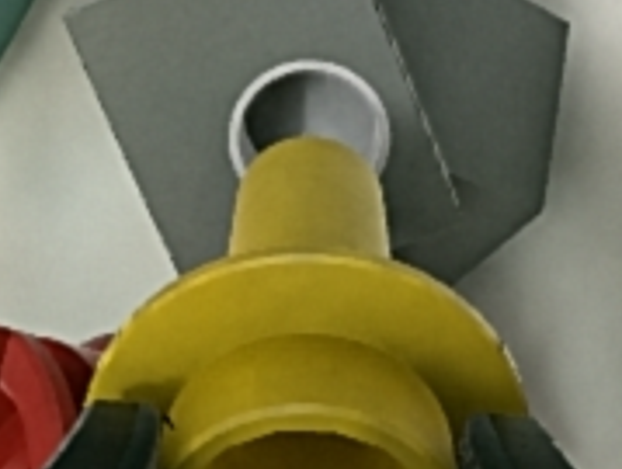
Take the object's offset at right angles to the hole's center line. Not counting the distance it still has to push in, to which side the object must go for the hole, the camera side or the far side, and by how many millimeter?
To the camera side, 4 mm.

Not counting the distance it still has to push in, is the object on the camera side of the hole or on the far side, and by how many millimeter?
On the far side, 4 mm.

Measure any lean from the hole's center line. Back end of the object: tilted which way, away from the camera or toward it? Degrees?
Away from the camera, 3.6°

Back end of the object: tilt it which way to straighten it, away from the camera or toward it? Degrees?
Toward the camera, 3.6°
